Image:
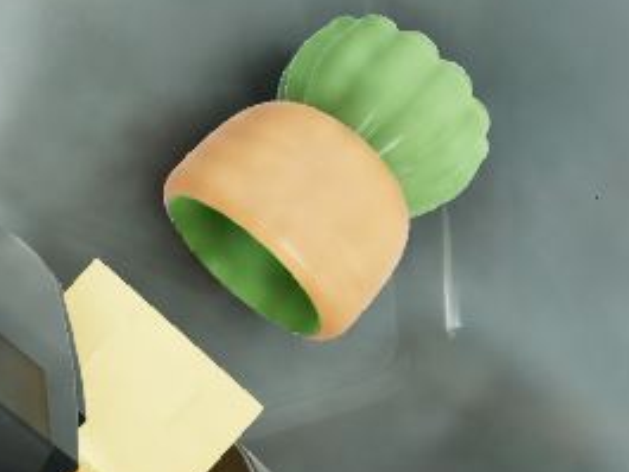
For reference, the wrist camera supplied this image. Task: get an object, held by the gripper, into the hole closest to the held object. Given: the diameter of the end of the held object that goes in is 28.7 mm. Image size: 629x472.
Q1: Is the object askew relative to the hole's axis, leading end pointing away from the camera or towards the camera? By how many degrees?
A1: Towards, 11°
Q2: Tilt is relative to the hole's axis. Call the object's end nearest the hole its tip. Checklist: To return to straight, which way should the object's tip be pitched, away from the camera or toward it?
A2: The tip should be pitched 11° away from the camera.
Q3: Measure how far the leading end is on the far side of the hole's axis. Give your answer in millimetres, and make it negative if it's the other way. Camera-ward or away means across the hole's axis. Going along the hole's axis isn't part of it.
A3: -18
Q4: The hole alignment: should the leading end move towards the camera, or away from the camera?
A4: Away
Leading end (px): (179, 331)
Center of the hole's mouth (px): (243, 266)
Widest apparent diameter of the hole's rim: 197 px
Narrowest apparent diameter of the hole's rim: 56 px
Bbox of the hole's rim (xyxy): [169, 196, 320, 333]
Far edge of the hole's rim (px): (225, 285)
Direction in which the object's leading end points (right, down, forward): [0.66, -0.75, 0.00]
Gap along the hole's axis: 18 mm
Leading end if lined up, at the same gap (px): (166, 350)
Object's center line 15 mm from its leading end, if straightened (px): (103, 414)
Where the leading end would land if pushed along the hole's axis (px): (266, 236)
